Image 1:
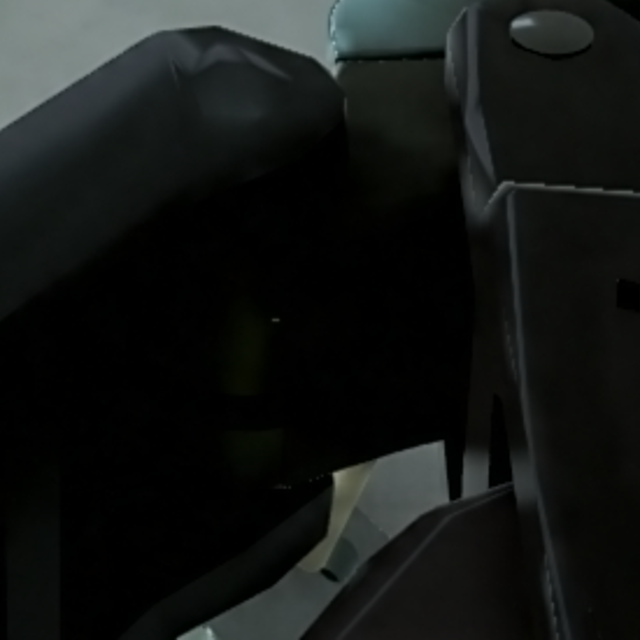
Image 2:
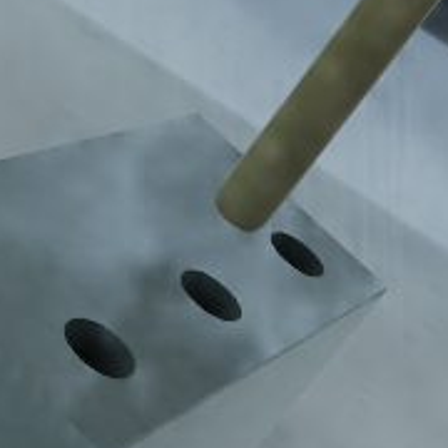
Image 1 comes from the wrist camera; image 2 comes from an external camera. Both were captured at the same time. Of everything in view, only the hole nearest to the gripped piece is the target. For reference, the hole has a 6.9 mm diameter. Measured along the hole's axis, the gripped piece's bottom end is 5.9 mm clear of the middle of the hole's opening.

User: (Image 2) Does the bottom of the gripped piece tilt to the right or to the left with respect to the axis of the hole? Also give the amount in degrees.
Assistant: 0°
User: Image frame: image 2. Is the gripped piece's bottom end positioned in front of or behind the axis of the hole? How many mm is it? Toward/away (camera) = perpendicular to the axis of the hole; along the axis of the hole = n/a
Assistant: 4.2 mm behind
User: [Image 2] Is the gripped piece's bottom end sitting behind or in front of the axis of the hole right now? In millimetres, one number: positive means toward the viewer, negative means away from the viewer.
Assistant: -4.2
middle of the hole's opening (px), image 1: (337, 558)
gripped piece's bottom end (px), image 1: (309, 554)
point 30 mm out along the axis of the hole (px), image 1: (358, 518)
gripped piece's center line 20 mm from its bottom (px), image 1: (321, 527)
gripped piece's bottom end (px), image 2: (233, 218)
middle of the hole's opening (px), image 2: (211, 295)
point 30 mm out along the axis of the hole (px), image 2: (400, 52)
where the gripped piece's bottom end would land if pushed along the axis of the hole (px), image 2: (199, 262)
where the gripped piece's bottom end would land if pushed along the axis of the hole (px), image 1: (306, 561)
